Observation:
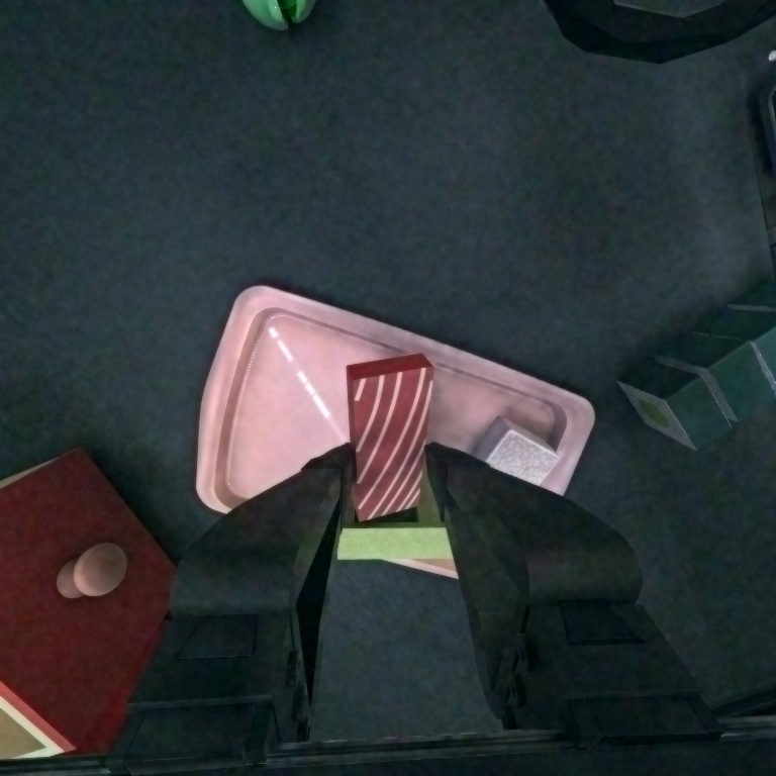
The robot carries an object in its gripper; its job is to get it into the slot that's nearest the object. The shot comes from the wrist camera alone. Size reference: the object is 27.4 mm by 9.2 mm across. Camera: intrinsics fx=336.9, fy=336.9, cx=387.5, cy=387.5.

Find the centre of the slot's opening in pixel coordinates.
[385, 514]

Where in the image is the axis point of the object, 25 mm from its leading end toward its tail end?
[387, 467]

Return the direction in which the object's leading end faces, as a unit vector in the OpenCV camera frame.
[-0.02, 0.82, 0.57]

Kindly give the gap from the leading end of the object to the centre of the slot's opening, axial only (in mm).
4

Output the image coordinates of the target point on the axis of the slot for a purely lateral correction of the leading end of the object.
[385, 507]

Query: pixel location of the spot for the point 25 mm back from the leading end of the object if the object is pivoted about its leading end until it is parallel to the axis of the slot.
[386, 455]

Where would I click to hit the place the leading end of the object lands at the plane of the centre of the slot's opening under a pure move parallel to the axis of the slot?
[385, 513]

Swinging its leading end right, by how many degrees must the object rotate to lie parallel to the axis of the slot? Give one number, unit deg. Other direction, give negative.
1

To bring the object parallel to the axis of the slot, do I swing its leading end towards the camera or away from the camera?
towards

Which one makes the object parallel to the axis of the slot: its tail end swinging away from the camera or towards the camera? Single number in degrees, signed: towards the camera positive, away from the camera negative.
-17

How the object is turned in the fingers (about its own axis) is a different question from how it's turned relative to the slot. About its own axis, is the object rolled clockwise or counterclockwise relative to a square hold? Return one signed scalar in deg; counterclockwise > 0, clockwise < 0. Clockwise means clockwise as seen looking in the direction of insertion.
17

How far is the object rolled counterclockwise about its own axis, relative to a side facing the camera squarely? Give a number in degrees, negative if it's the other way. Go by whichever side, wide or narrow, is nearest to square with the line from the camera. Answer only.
21

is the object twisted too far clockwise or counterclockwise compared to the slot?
counterclockwise

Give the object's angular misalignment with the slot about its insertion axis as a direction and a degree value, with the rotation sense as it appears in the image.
anticlockwise 18 deg
